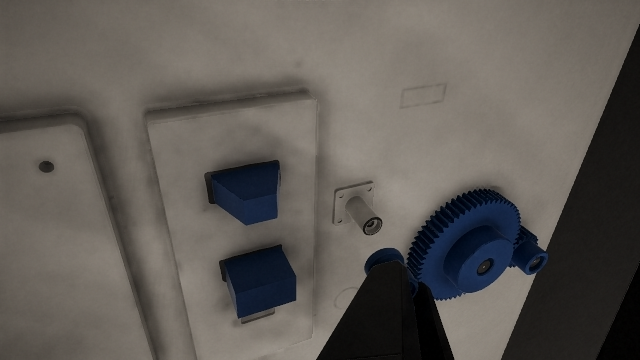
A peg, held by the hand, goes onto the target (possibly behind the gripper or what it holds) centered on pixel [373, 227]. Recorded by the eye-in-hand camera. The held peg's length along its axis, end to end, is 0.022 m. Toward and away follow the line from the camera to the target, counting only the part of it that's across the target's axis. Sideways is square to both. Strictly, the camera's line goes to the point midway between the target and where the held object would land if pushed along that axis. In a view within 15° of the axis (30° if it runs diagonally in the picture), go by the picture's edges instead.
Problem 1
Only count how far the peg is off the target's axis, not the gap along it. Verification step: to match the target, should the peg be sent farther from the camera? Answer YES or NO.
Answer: NO
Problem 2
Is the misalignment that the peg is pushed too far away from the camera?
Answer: Yes
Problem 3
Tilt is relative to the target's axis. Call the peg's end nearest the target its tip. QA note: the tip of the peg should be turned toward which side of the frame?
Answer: Left
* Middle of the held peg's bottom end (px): (382, 262)
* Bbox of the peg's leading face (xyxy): [363, 246, 401, 277]
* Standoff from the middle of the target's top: 13.7 mm
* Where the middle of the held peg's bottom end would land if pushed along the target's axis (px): (363, 238)
